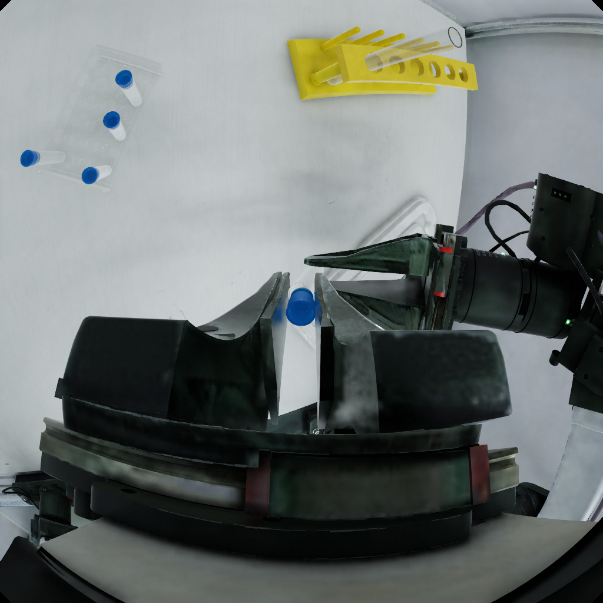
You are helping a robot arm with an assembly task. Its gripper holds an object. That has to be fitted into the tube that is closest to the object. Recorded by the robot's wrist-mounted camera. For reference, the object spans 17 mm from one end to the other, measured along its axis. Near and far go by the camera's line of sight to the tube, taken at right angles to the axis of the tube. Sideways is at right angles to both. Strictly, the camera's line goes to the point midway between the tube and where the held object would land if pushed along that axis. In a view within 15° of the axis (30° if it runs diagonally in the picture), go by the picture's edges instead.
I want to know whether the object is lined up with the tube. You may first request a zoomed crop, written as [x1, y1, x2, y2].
[260, 250, 360, 350]
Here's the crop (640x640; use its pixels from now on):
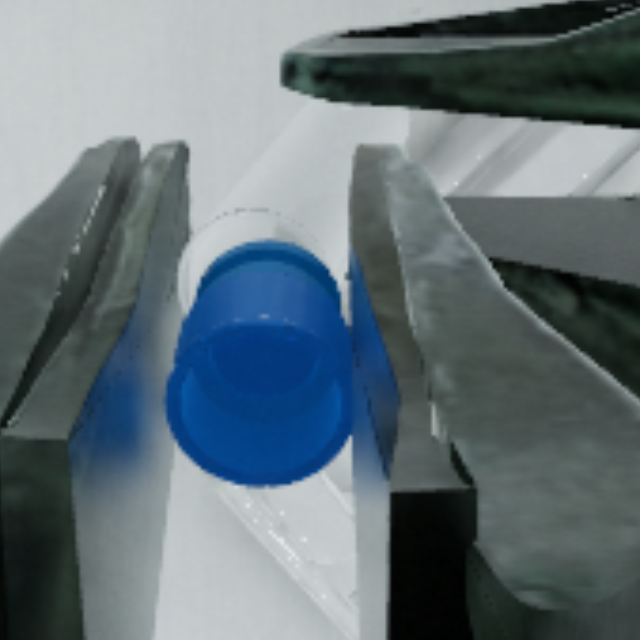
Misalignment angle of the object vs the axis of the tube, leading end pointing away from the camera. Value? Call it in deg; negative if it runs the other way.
-5
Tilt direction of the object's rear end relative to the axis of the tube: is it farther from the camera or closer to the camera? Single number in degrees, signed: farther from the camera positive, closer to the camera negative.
5
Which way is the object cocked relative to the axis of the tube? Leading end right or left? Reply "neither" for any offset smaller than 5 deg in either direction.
left
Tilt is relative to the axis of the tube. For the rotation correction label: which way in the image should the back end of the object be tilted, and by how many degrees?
Left, 11°
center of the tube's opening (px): (254, 286)
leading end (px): (268, 298)
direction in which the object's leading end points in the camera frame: [0.04, -0.45, 0.89]
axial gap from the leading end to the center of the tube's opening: 2.8 mm
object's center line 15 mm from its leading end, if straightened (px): (233, 359)
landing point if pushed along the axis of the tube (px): (274, 288)
